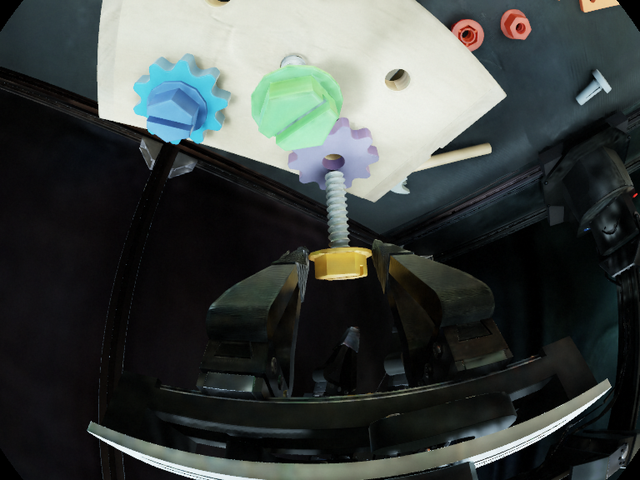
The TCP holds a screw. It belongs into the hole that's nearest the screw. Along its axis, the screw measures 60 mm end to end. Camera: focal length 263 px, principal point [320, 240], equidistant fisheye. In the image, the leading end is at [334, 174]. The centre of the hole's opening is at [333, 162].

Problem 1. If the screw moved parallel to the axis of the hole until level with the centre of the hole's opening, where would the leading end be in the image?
[333, 167]
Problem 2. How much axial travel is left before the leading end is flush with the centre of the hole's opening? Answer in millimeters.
6.2 mm
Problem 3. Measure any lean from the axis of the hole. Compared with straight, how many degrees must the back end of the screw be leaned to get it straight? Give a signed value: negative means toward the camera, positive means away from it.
-14°
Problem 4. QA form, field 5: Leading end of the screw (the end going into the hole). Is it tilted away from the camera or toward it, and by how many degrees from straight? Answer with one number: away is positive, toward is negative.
-14°
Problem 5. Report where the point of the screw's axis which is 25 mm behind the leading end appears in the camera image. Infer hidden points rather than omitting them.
[336, 214]
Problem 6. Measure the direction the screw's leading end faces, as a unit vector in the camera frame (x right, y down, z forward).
[-0.04, -0.97, 0.24]
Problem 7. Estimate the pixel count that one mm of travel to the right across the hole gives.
1.7
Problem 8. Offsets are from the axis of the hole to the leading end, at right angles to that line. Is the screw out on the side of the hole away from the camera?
Yes
